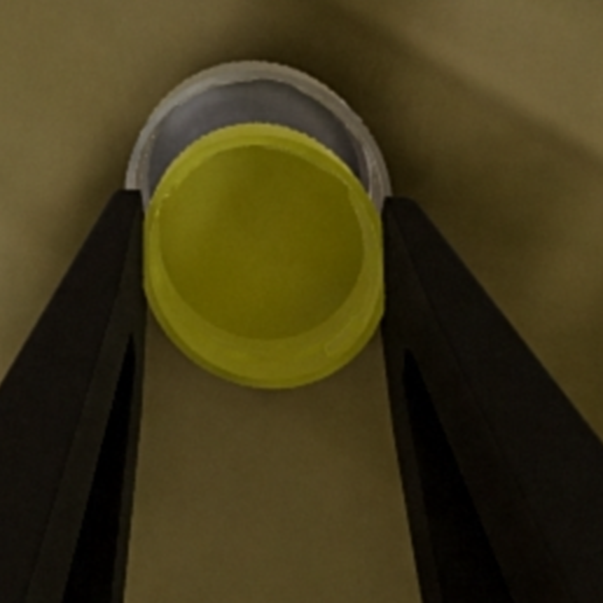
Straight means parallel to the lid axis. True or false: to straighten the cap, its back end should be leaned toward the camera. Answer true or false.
false

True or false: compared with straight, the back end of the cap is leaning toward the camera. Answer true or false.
true

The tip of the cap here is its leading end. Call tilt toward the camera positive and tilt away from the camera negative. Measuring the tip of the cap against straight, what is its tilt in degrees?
-4°
